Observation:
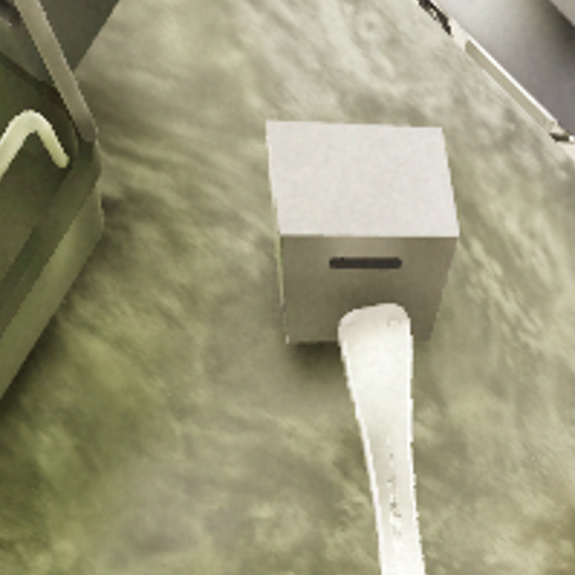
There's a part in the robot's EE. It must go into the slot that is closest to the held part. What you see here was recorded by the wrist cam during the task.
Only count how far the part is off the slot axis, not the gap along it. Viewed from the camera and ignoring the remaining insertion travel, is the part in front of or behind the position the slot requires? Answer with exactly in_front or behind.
behind

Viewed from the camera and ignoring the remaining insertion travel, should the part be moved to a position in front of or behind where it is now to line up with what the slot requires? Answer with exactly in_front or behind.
in_front

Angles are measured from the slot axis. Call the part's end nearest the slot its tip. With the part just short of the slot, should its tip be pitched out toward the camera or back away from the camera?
Out toward the camera

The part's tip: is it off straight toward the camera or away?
Away, by 20°.

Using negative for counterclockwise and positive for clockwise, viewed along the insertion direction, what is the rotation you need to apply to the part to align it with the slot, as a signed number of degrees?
+14°
